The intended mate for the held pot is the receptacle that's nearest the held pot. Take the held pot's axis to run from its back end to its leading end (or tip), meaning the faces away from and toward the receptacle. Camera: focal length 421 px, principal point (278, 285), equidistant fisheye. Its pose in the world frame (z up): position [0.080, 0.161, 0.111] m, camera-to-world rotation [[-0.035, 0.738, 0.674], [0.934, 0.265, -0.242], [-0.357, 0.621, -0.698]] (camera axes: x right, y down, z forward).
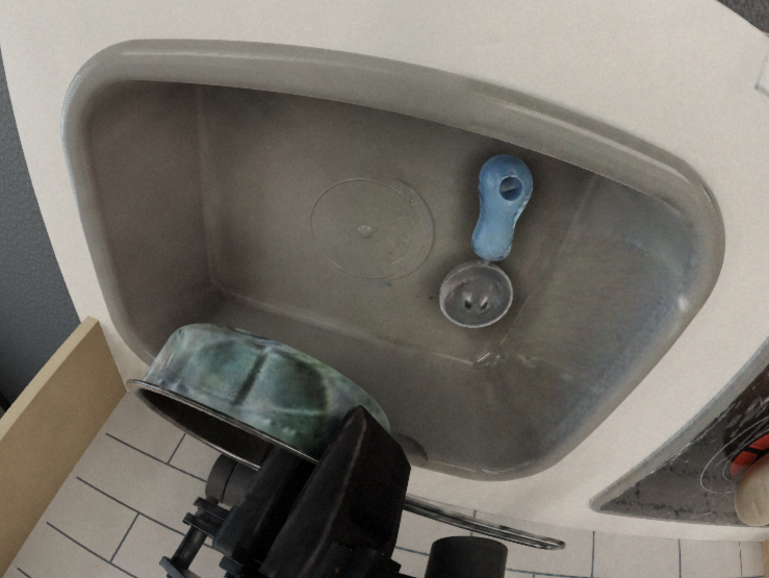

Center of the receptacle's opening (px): (343, 326)
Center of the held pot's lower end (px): (280, 385)
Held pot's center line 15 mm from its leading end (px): (264, 420)
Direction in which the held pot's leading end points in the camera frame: [0.41, -0.78, 0.48]
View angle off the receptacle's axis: 47°
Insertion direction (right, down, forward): [0.36, -0.62, 0.70]
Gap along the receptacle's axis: 19.7 mm
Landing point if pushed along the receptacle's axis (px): (297, 347)
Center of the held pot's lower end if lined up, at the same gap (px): (328, 366)
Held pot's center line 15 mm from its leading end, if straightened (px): (265, 416)
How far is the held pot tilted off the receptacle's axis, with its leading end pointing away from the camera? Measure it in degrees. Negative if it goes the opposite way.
-16
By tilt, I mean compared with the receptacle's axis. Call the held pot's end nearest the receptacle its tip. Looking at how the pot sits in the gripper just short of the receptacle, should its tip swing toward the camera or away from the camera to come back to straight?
Its tip should swing 16° away from the camera.
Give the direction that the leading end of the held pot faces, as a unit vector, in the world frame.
[-0.26, 0.06, -0.96]
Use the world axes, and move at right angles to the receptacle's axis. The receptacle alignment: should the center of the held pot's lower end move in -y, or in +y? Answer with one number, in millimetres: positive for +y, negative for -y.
16.3
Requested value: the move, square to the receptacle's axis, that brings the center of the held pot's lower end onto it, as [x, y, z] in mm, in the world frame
[-20.2, 16.3, 0.0]
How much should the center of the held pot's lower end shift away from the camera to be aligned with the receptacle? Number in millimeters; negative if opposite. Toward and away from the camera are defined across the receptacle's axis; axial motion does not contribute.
-22.4
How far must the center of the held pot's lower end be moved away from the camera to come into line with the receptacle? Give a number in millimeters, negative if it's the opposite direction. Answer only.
-22.4
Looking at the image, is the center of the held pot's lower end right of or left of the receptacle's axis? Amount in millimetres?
13.1 mm left
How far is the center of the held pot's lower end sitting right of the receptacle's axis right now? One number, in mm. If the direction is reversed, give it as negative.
-13.1
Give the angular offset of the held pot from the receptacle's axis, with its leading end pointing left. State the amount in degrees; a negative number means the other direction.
-1
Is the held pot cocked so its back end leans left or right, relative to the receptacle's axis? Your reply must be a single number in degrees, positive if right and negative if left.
-1
